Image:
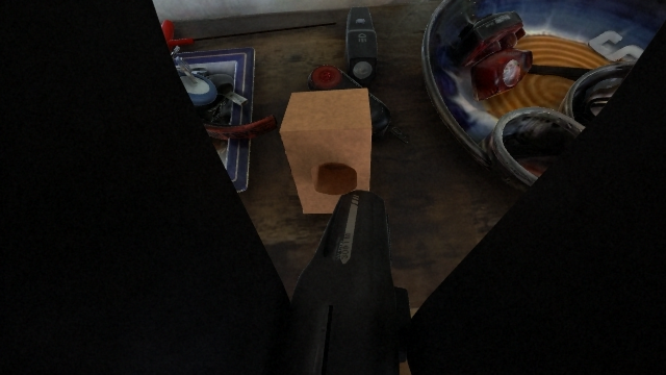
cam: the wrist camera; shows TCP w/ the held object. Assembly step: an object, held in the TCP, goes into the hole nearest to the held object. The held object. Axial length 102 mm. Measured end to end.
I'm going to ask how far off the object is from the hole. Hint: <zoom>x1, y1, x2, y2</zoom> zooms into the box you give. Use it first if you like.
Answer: <zoom>190, 75, 490, 375</zoom>
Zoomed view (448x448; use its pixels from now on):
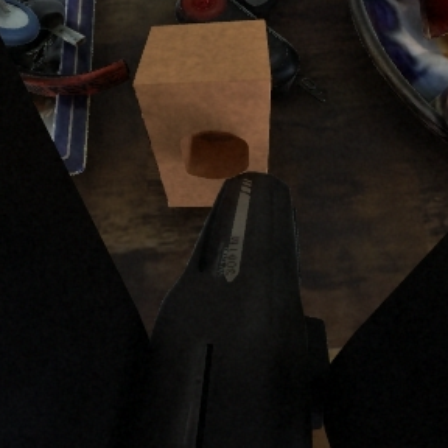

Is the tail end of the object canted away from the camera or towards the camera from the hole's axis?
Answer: towards

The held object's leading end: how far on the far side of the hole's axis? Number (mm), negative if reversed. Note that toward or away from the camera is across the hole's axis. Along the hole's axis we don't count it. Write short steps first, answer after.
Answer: Leading end at [254, 200], hole at [213, 156]
Gap along the axis ≈ 24.6 mm
Pushed straight in, it lands at [253, 154]
Its miss has a component of 2.3 px towards the camera
Scale that way ≈ 1.59 px/mm
Offset = 2.3 / 1.59 = 1.4 mm
Answer: -1.4

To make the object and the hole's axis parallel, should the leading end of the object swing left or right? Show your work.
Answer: Leading end at [254, 200]
50 mm back along its center line: [242, 301]
If it were straight, that would be at [260, 337]
The difference has a component of 19.9 px left
At about 3.58 px/mm, that's 19.9 / 3.58 = 5.6 mm
Its tail end leans asin(5.6 / 50) = 6° that way, so its leading end points right
Answer: left

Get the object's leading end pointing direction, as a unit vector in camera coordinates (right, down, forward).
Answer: [0.16, -0.46, 0.87]

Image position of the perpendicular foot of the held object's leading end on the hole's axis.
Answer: [210, 202]
